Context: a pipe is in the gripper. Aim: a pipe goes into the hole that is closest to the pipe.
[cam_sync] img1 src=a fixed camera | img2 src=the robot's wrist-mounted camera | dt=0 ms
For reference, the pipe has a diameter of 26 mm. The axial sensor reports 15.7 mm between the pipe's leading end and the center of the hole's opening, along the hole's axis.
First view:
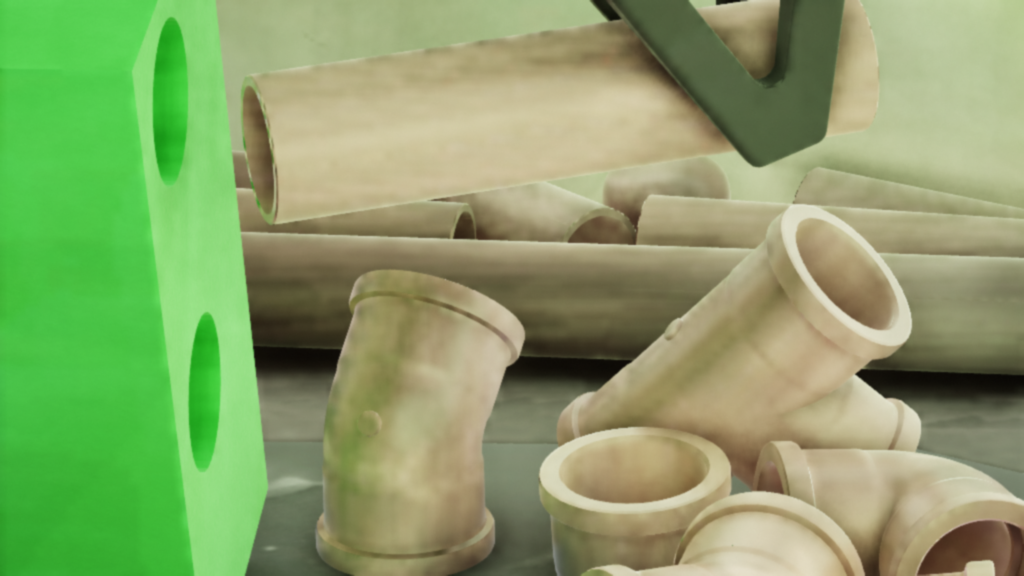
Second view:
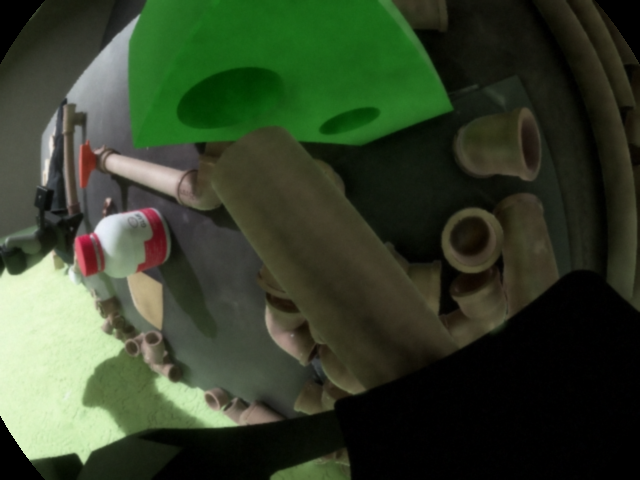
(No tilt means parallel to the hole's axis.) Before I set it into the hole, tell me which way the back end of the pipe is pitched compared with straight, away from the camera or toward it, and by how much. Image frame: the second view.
Toward the camera by 16°
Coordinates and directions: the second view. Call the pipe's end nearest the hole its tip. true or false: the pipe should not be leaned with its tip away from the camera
true
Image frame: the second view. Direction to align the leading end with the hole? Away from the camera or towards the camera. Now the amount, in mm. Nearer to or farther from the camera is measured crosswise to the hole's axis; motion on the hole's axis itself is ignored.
towards, 8.0 mm
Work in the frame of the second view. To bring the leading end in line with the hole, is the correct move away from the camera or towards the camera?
towards
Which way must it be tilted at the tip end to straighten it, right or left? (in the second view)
right
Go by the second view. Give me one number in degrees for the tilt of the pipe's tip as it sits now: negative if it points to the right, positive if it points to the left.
+17°
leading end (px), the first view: [258, 150]
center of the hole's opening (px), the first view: [170, 102]
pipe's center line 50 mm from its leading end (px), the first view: [536, 107]
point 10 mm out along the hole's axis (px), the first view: [227, 103]
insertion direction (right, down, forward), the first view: [-0.99, -0.02, 0.12]
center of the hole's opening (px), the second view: [231, 102]
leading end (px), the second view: [252, 161]
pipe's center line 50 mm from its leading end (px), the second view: [367, 310]
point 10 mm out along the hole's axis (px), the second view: [240, 134]
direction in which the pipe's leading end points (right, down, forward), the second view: [-0.61, -0.78, 0.11]
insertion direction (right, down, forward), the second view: [-0.31, -0.95, -0.10]
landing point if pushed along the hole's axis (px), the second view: [238, 113]
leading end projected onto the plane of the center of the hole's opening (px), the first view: [168, 148]
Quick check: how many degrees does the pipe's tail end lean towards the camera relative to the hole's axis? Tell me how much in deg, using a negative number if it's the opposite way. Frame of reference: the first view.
-22
